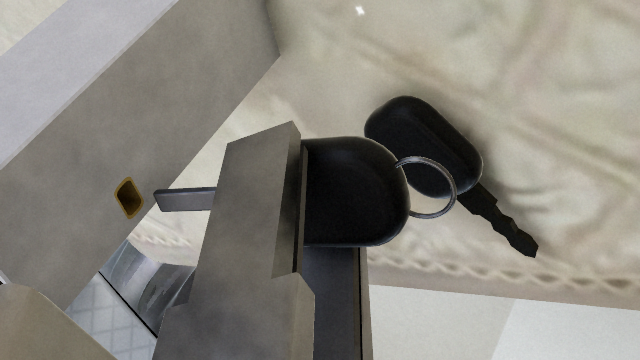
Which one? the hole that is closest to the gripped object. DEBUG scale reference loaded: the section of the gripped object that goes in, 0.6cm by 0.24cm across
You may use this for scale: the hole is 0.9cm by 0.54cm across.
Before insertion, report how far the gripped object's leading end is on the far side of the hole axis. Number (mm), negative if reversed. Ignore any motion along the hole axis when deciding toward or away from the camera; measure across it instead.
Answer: 5.5
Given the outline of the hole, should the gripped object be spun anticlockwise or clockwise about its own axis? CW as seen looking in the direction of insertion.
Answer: Anticlockwise
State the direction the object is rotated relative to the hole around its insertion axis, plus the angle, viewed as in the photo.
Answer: clockwise, 13°
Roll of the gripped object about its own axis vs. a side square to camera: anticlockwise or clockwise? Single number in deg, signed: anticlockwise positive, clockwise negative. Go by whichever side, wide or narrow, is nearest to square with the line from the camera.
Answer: 32
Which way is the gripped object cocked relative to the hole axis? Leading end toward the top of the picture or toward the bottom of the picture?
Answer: Down
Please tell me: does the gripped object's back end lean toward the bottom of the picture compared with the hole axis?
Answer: No
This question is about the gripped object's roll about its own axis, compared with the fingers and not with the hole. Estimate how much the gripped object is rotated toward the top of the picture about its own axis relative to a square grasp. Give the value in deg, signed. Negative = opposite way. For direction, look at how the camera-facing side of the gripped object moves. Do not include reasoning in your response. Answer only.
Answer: 15
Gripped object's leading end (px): (158, 200)
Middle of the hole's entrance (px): (129, 198)
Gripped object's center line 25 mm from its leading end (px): (241, 197)
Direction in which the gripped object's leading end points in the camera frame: [-0.88, 0.05, 0.47]
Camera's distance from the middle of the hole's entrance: 18.1 cm
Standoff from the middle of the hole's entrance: 4.3 mm
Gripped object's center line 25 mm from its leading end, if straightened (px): (238, 226)
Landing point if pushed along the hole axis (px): (145, 196)
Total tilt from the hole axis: 16°
